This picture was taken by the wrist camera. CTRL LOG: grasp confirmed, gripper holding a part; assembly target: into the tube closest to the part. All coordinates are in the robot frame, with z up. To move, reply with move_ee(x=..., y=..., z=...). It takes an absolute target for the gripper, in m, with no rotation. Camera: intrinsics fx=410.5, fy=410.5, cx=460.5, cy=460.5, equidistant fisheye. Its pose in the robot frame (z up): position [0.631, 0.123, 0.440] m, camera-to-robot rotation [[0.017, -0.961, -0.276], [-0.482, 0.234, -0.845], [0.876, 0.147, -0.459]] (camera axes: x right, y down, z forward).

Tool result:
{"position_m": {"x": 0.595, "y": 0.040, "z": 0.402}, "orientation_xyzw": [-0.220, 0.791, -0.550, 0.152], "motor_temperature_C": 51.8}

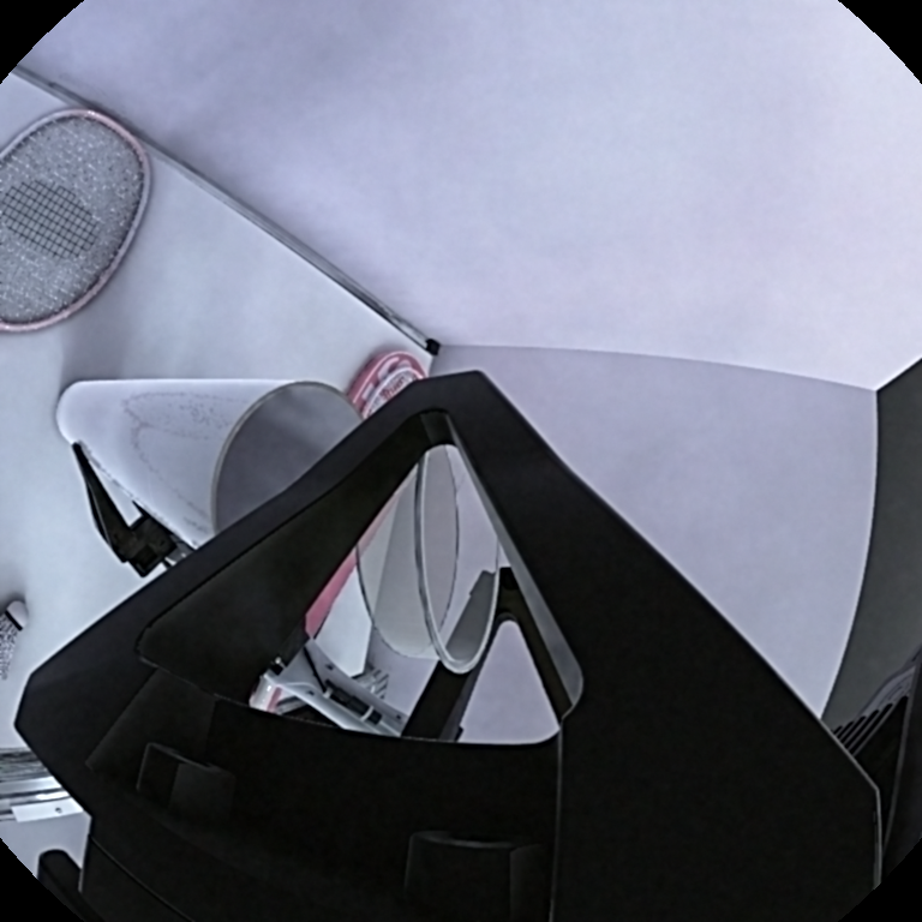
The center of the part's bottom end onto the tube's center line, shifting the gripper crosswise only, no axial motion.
move_ee(x=0.596, y=0.040, z=0.402)
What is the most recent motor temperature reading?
51.8 C
